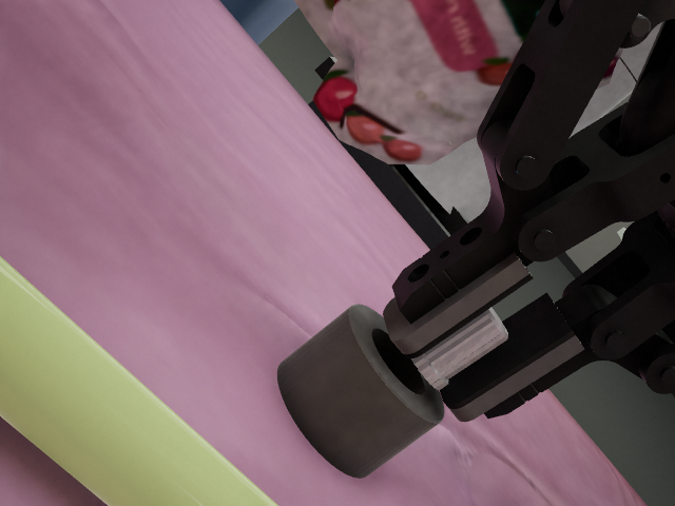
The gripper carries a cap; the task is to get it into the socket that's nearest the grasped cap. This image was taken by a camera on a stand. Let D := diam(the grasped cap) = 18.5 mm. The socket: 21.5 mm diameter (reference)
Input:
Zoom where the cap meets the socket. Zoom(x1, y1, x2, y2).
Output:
zoom(340, 260, 520, 440)
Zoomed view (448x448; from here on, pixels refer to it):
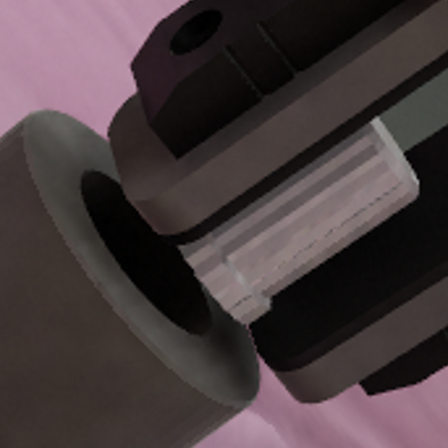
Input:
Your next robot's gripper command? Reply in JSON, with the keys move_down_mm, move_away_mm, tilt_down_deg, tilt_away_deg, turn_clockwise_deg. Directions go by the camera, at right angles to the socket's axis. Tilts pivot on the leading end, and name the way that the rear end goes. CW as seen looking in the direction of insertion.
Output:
{"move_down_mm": -3.2, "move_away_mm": 0.6, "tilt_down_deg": -3, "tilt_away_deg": -6, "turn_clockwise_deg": 0}
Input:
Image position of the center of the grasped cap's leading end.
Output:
(197, 251)
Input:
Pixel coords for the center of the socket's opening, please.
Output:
(146, 251)
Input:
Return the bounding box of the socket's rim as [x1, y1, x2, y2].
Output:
[80, 169, 212, 336]
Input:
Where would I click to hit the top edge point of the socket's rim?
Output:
(84, 170)
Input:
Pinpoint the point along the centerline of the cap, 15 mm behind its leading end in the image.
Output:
(313, 171)
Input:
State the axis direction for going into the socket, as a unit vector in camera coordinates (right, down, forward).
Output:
[-0.74, 0.61, 0.27]
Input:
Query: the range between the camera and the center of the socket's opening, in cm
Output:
25.7 cm
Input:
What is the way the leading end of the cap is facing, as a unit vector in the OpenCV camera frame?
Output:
[-0.80, 0.57, 0.16]
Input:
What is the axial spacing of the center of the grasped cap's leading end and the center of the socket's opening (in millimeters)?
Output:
4.7
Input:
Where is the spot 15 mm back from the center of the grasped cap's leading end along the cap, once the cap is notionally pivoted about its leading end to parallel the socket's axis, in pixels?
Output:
(307, 166)
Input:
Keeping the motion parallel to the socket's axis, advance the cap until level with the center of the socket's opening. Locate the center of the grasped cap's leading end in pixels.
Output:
(163, 276)
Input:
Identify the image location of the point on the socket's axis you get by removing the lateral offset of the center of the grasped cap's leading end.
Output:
(179, 226)
